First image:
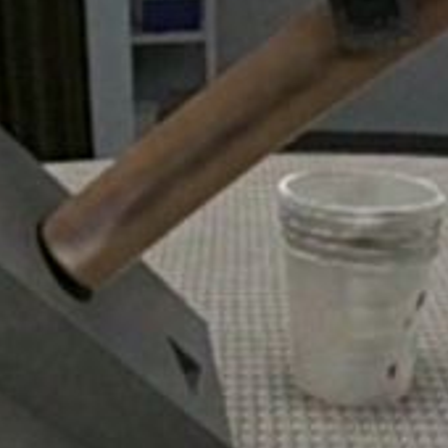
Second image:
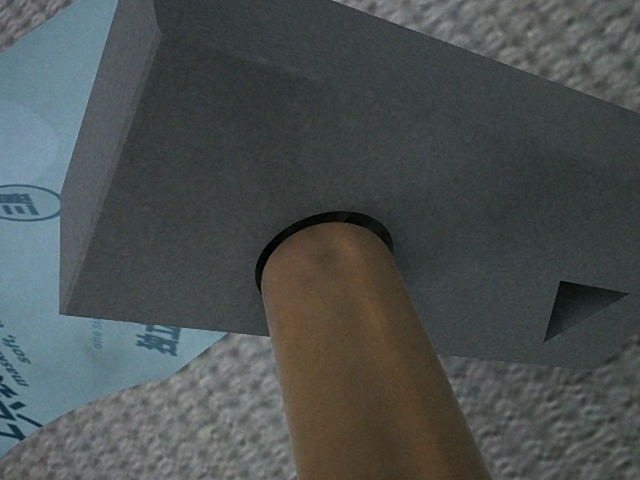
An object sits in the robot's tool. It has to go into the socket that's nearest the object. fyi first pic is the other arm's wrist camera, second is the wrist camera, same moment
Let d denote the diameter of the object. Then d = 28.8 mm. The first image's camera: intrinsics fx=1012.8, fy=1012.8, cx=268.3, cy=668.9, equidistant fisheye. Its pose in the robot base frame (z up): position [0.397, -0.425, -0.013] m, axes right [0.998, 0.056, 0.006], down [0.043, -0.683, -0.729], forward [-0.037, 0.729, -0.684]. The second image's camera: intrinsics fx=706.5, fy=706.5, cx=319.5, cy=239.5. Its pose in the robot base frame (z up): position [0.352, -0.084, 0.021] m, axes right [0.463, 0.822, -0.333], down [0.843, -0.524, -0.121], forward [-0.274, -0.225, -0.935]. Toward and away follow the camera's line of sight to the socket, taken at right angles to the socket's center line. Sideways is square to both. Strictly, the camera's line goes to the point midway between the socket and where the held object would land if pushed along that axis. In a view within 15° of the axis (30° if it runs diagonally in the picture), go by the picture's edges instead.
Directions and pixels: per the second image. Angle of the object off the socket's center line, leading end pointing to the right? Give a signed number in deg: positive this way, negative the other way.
+1
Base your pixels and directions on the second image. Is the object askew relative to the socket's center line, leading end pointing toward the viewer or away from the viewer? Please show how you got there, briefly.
If it were straight, the object would be seen about 49° from end-on
It's seen about 39° from end-on
Its rear end leans 49 - 39 = 10° toward the viewer, so its leading end points away from the viewer
Final answer: away
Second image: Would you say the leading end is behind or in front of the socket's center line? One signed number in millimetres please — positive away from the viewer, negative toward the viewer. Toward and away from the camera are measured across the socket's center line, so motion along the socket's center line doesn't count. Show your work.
The second image: leading end at (326, 274), socket at (325, 265)
The first image: leading end at (71, 256), socket at (65, 260)
Let g be the gap along the axis, d the offset away from the second image's camera, and s the offset to the right in the second image
s ≈ -0.4 mm
In the second image it looks 2.1 mm out along the axis: 0.75 g + 0.66 d = 2.1
In the first image it looks -0.2 mm across the axis (down is positive): 0.99 d + 0.13 s = -0.2
Solving: g = 2.9 mm, d = -0.1 mm
Final answer: -0.1
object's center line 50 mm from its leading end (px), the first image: (190, 158)
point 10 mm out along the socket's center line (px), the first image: (90, 246)
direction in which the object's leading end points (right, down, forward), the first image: [-0.78, 0.45, 0.43]
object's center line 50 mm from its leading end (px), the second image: (386, 463)
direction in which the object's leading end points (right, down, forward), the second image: [-0.18, -0.56, 0.81]
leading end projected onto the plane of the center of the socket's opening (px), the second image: (323, 265)
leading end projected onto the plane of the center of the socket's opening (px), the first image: (64, 260)
